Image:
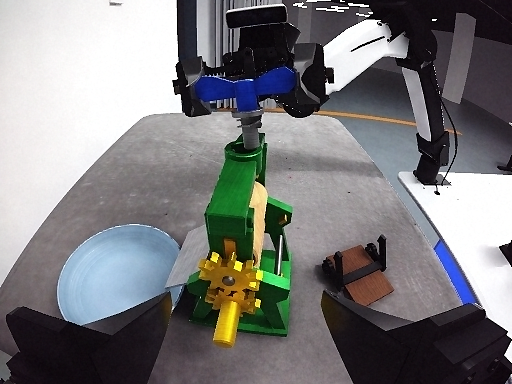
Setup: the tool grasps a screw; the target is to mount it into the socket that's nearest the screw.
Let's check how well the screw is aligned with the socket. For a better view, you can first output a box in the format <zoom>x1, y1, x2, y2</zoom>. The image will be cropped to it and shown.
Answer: <zoom>200, 90, 300, 190</zoom>
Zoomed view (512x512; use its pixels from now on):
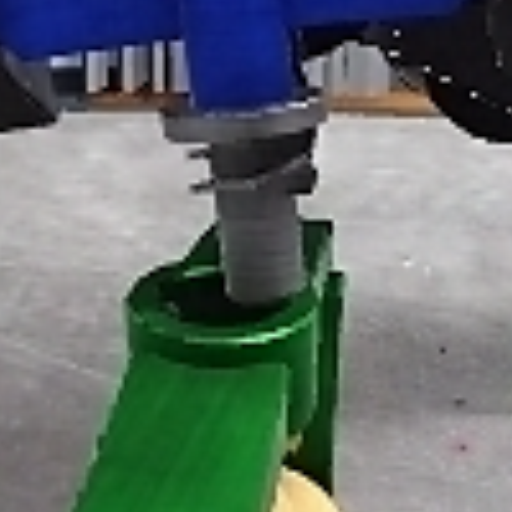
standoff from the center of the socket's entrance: 1.3 mm
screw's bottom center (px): (267, 297)
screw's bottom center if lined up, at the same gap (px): (222, 287)
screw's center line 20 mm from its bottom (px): (251, 168)
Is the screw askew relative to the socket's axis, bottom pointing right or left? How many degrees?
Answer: 8° right
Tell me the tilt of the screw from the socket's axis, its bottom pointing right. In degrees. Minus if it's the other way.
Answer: 8
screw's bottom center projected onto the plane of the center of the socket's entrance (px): (267, 304)
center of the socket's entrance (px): (222, 295)
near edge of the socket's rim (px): (221, 325)
